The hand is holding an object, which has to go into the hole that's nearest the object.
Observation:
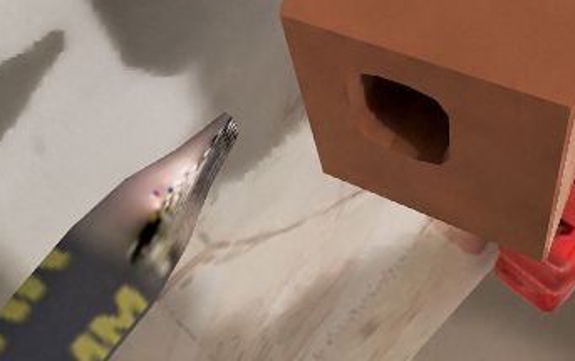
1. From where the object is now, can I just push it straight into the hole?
No. Tilt the object's tail end 11 degrees right and 3 degrees closer to the camera, pivoting on its leading end. Move the object 13.6 mm right and 10.4 mm closer to the camera. Then slide it straight in.

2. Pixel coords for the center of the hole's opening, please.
[398, 120]

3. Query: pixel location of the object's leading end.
[231, 123]

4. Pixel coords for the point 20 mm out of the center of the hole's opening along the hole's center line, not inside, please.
[306, 323]

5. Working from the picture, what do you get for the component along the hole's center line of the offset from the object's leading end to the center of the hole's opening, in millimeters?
4.1 mm

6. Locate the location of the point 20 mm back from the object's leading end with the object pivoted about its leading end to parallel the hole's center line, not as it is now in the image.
[137, 299]

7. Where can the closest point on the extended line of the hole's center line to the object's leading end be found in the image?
[380, 159]

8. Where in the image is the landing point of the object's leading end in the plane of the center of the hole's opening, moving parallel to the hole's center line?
[249, 90]

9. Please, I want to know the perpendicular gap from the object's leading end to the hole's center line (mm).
17.2 mm
